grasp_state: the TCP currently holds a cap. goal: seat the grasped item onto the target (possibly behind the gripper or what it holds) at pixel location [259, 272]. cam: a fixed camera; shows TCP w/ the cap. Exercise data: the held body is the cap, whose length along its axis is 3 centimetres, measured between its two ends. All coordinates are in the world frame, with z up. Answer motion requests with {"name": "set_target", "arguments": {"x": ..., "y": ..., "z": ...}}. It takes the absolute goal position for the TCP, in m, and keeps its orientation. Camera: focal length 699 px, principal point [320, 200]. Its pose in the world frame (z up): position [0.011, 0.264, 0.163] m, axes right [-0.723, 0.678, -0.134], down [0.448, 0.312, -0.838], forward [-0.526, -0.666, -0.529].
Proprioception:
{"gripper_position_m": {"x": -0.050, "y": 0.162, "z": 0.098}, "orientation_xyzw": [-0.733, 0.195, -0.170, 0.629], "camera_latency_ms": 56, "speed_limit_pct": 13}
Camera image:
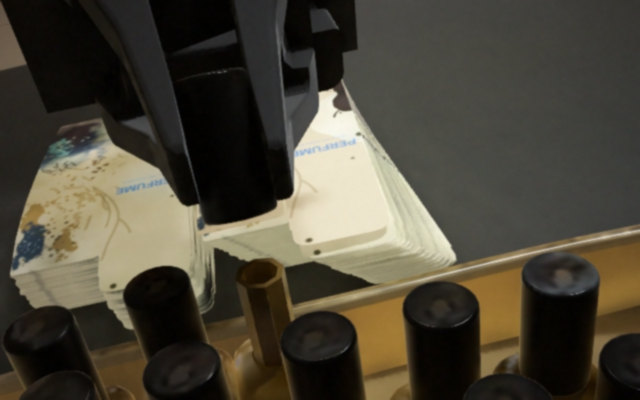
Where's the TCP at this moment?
{"x": -0.050, "y": 0.162, "z": 0.098}

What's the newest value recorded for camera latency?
56 ms

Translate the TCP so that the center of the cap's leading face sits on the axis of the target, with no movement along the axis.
{"name": "set_target", "arguments": {"x": -0.056, "y": 0.154, "z": 0.098}}

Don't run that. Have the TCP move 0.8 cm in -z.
{"name": "set_target", "arguments": {"x": -0.050, "y": 0.162, "z": 0.090}}
